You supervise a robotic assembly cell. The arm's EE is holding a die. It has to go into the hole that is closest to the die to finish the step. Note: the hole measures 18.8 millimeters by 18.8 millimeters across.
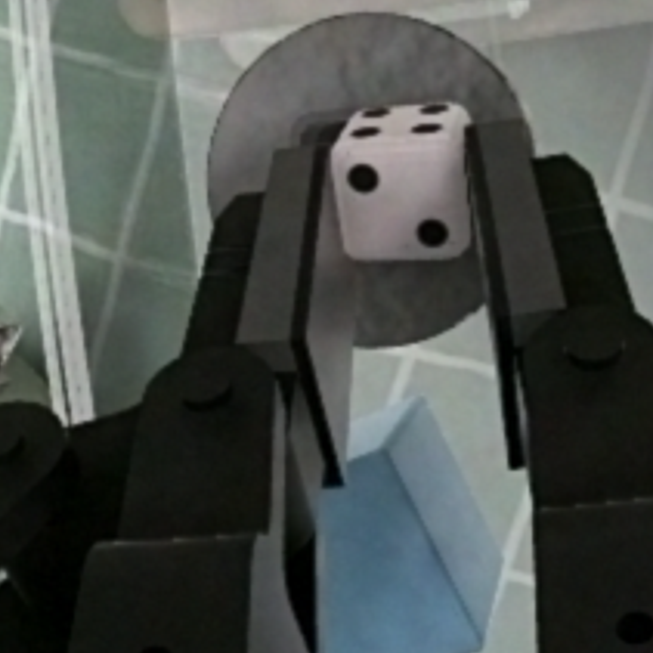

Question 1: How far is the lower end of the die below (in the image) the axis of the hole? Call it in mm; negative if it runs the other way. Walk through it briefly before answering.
Leading end at (416, 158), hole at (365, 181)
Gap along the axis ≈ 12.3 mm
Pushed straight in, it lands at (430, 157)
Its miss has a component of 24.2 px up in the image
Scale that way ≈ 6.93 px/mm
Offset = 24.2 / 6.93 = 3.5 mm
Answer: -3.5
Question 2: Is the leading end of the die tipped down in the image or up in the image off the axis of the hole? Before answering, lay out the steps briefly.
Leading end at (416, 158)
10 mm back along its center line: (405, 187)
If it were straight, that would be at (403, 159)
The difference has a component of 27.8 px down in the image
At about 8.16 px/mm, that's 27.8 / 8.16 = 3.4 mm
Its tail end leans asin(3.4 / 10) = 20° that way, so its leading end points up in the image
Answer: up
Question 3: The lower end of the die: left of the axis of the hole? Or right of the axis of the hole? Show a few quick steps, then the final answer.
Leading end at (416, 158), hole at (365, 181)
Gap along the axis ≈ 12.3 mm
Pushed straight in, it lands at (430, 157)
Its miss has a component of 64.6 px right
Scale that way ≈ 6.84 px/mm
Offset = 64.6 / 6.84 = 9.4 mm
Answer: right
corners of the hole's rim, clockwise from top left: (297, 123), (423, 110), (435, 240), (309, 250)
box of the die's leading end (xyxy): [351, 98, 479, 214]
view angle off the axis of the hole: 12 degrees
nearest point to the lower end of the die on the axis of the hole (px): (346, 184)
